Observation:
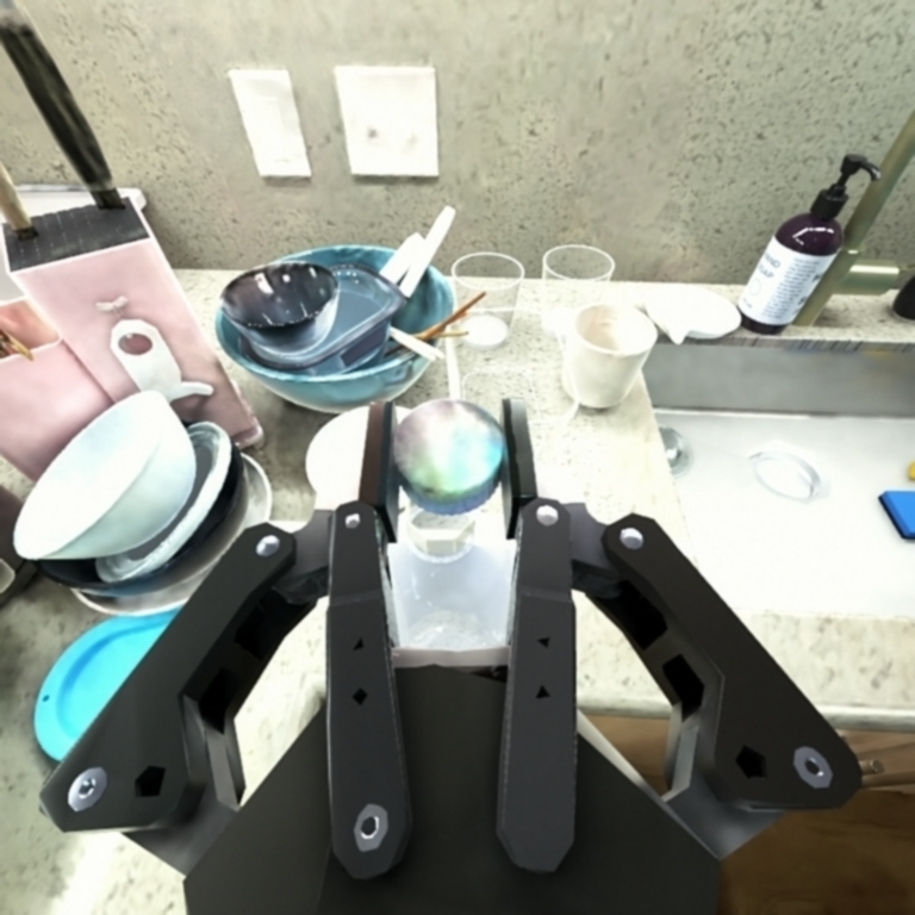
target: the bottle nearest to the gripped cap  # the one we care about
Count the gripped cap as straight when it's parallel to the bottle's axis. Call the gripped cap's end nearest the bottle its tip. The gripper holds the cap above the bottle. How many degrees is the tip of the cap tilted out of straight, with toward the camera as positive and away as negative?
-9°
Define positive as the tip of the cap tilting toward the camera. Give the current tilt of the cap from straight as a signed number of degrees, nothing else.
-9
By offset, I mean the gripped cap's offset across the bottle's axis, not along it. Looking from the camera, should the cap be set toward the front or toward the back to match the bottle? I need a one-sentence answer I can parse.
It should be set toward the back.
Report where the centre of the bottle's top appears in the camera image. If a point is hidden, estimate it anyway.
(439, 508)
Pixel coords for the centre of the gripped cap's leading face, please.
(449, 467)
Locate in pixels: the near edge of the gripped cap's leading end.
(451, 516)
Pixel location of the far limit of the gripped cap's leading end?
(447, 423)
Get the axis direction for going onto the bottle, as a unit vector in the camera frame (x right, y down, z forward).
[0.00, 0.62, 0.78]
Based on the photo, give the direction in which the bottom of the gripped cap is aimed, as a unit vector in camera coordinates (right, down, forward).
[-0.01, 0.50, 0.87]
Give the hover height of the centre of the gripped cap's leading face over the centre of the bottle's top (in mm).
34.2
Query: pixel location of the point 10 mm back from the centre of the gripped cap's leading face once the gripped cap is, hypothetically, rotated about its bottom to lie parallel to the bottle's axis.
(449, 447)
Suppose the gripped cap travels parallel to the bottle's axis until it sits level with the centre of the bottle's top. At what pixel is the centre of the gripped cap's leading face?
(450, 522)
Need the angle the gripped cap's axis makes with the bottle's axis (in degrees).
9
